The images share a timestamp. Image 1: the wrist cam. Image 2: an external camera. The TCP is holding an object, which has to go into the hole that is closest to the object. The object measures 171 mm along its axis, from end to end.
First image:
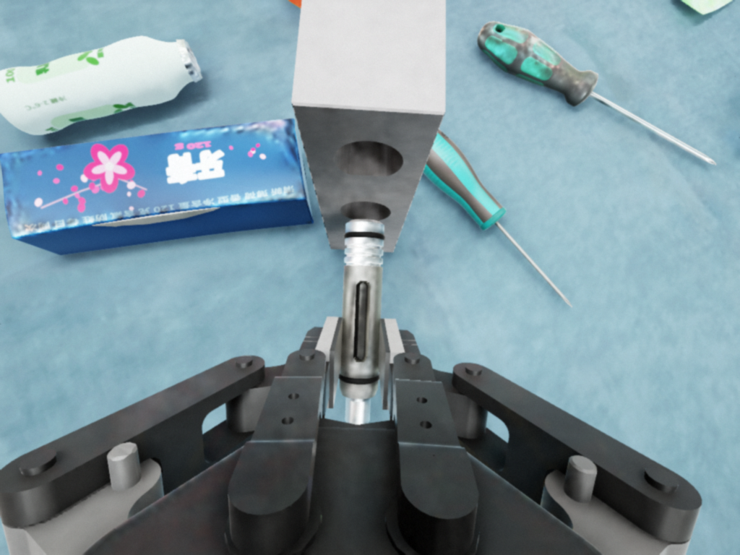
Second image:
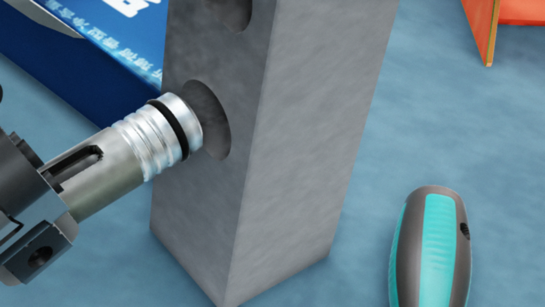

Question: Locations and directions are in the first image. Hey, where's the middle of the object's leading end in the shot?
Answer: (365, 221)
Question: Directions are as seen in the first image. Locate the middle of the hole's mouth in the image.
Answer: (365, 212)
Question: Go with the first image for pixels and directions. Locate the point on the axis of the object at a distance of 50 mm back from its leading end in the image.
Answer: (360, 333)
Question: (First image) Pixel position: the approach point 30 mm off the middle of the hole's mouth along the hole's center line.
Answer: (362, 275)
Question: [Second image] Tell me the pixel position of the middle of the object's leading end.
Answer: (187, 118)
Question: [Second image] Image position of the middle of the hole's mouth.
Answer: (205, 120)
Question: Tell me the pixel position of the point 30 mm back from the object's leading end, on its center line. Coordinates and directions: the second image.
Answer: (92, 175)
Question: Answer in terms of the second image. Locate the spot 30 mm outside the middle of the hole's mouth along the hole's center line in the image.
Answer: (111, 161)
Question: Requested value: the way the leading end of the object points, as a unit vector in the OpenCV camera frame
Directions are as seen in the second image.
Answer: [0.78, -0.50, 0.38]
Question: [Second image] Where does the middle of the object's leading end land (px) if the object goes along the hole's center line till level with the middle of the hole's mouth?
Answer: (206, 110)
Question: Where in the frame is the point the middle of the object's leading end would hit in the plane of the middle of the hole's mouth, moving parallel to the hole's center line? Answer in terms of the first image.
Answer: (365, 208)
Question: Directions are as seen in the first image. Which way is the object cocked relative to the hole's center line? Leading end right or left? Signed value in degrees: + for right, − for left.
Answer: -1
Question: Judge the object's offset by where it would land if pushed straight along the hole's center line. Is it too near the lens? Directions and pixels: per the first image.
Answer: Yes
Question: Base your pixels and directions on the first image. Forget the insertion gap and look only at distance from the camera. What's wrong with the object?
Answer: Too close to the camera.
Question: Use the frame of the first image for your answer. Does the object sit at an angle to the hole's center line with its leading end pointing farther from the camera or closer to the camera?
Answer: closer
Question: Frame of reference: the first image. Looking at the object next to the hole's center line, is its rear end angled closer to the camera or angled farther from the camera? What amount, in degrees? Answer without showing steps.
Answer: farther, 11 degrees
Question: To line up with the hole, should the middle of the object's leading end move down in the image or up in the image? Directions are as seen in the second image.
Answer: down
